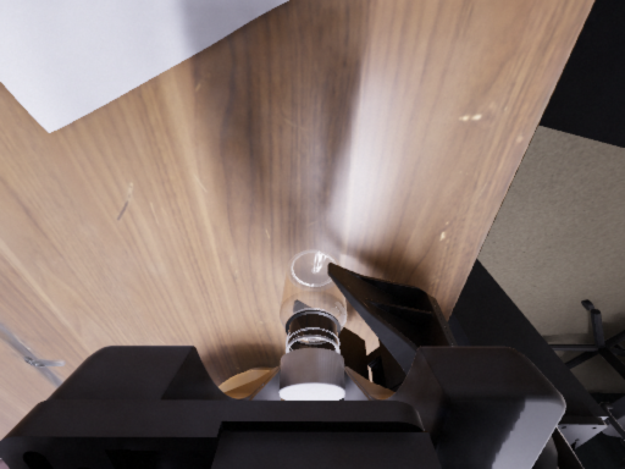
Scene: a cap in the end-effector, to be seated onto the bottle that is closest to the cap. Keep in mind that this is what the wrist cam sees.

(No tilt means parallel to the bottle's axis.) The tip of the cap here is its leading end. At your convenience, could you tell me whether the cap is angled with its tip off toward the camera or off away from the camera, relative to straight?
Toward
